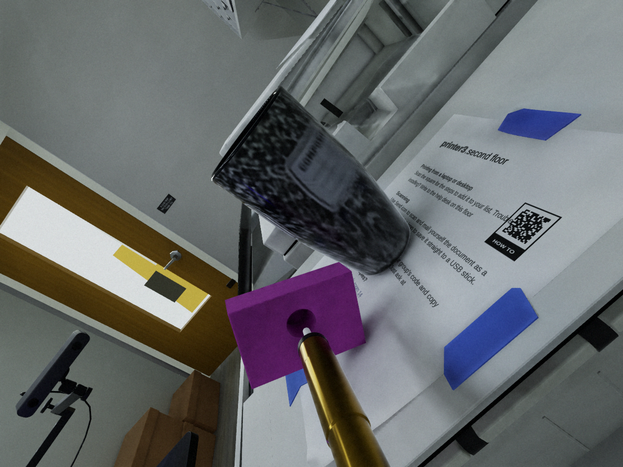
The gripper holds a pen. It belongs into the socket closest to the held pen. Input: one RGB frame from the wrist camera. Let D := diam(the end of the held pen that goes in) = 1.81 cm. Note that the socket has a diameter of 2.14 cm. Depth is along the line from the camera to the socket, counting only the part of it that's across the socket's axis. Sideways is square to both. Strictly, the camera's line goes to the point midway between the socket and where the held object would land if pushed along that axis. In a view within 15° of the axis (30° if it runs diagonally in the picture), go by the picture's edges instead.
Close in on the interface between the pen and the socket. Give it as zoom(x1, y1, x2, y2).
zoom(260, 300, 370, 410)
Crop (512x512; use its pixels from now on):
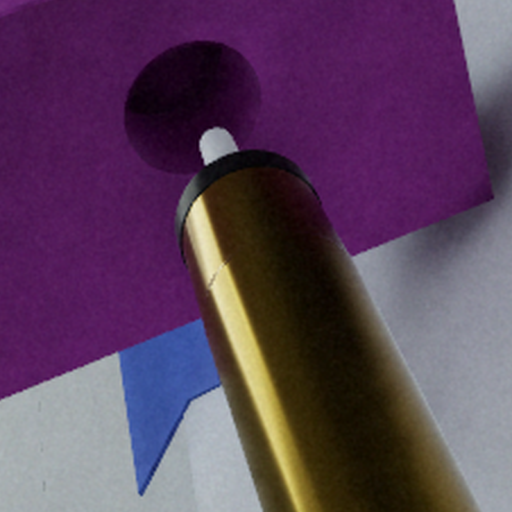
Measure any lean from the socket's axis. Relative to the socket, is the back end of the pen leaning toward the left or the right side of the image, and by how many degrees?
Toward the left side, 4.8 degrees
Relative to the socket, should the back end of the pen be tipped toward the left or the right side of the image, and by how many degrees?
Toward the right side, 4.8 degrees
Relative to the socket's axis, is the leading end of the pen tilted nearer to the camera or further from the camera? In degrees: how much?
3.5° further
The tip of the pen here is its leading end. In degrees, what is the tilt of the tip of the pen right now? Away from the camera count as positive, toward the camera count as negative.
+3.5°
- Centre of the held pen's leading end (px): (215, 143)
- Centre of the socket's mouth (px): (193, 107)
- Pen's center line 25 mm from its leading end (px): (253, 234)
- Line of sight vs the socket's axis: 30.9°
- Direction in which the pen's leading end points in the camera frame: [-0.21, -0.19, 0.96]
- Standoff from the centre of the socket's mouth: 11 mm
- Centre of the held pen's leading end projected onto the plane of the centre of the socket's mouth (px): (193, 108)
